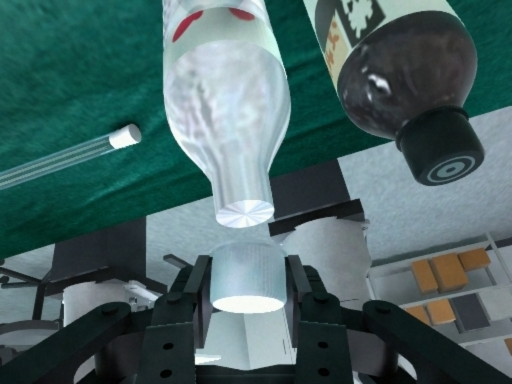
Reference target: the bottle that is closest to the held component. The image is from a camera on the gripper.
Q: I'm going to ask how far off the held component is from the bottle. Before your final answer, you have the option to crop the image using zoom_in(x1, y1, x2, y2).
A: zoom_in(180, 190, 330, 340)
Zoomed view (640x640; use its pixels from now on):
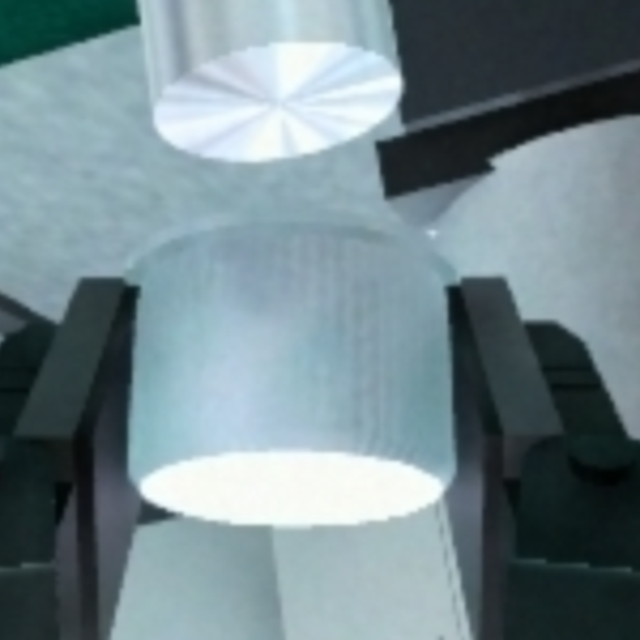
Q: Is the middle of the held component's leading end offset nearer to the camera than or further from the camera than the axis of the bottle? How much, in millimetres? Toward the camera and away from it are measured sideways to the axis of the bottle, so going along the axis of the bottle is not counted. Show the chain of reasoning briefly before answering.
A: Leading end at (293, 275), bottle at (279, 106)
Gap along the axis ≈ 14.9 mm
Pushed straight on, it lands at (274, 146)
Its miss has a component of 38.3 px further from the camera
Scale that way ≈ 4.03 px/mm
Offset = 38.3 / 4.03 = 9.5 mm
Answer: 9.5 mm further
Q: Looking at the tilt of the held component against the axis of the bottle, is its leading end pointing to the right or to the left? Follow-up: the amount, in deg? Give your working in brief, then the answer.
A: Leading end at (293, 275)
20 mm back along its center line: (291, 470)
If it were straight, that would be at (322, 469)
The difference has a component of 30.6 px to the left
At about 10.32 px/mm, that's 30.6 / 10.32 = 3.0 mm
Its back end leans asin(3.0 / 20) = 9° that way, so its leading end points to the right
Answer: 9 degrees right
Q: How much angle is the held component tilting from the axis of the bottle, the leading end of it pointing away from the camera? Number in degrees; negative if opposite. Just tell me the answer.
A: 2
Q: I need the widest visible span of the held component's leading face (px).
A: 333
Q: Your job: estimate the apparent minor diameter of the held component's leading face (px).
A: 125
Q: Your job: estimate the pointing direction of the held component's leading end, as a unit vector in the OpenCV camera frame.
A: [0.00, -0.85, 0.53]
